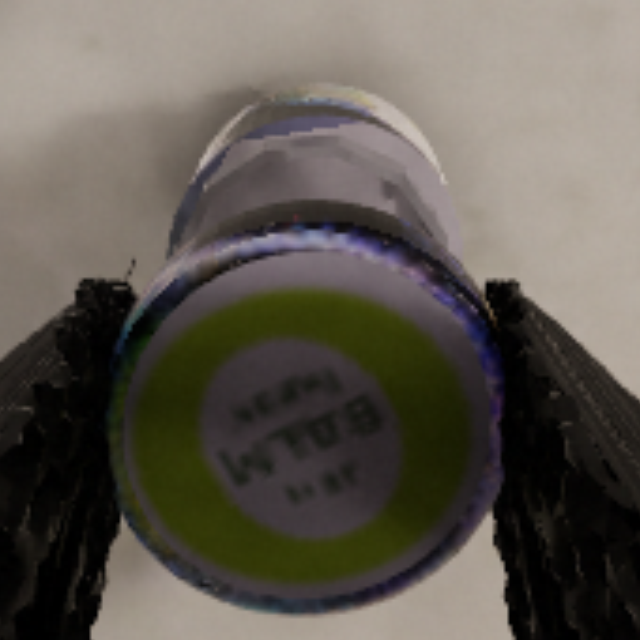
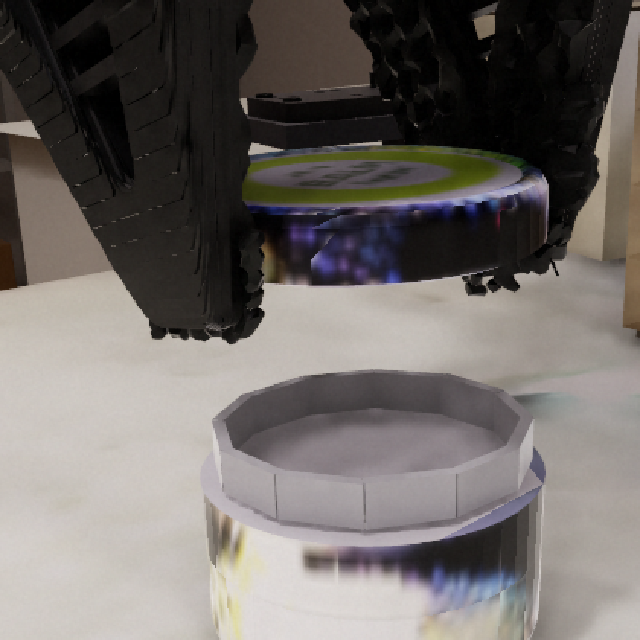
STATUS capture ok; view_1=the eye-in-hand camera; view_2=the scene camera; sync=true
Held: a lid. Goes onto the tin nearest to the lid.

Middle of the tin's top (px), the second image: (369, 417)
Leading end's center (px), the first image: (306, 390)
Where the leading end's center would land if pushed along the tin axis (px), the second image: (357, 411)
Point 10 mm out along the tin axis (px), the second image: (367, 331)
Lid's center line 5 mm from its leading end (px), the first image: (304, 420)
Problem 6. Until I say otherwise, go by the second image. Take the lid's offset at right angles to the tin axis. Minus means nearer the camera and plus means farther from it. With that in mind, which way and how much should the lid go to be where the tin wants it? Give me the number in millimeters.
-2.1 mm
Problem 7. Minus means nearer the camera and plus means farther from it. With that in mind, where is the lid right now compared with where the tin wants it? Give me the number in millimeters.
+2.1 mm
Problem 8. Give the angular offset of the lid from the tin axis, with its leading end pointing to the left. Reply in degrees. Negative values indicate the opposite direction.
1
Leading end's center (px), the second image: (353, 238)
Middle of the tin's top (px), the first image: (312, 280)
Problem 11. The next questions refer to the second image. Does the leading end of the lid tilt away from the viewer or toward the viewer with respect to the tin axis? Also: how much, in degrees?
Away, 1°
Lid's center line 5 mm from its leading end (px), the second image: (352, 191)
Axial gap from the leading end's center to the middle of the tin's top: 19.7 mm
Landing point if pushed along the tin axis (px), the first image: (310, 298)
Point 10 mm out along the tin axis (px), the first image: (310, 320)
